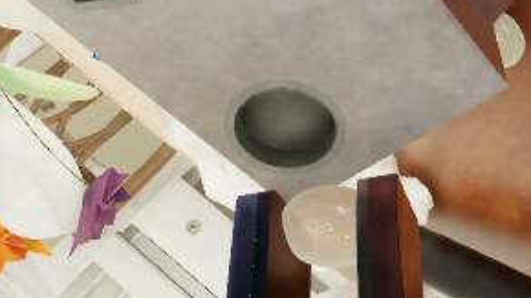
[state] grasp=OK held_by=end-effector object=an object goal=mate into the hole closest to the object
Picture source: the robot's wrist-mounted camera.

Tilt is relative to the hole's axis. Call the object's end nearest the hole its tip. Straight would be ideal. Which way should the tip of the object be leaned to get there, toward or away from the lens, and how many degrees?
Away from the lens, 8.0°

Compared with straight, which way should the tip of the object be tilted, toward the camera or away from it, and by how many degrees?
Away from the camera, 8.0°

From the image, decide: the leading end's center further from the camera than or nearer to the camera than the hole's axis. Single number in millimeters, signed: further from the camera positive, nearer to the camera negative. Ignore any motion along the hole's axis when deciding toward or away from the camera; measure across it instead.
0

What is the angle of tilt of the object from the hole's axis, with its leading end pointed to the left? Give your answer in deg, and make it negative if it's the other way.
1.5

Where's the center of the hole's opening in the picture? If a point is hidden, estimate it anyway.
(285, 130)

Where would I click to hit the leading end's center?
(333, 208)

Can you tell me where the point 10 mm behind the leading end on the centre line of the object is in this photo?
(331, 254)

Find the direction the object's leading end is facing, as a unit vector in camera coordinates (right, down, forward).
[0.01, -0.79, 0.61]

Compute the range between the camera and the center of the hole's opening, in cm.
13.5 cm

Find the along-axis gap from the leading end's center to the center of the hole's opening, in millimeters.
21

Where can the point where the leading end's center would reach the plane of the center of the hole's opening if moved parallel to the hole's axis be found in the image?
(339, 138)

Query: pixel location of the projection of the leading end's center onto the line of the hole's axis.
(273, 200)
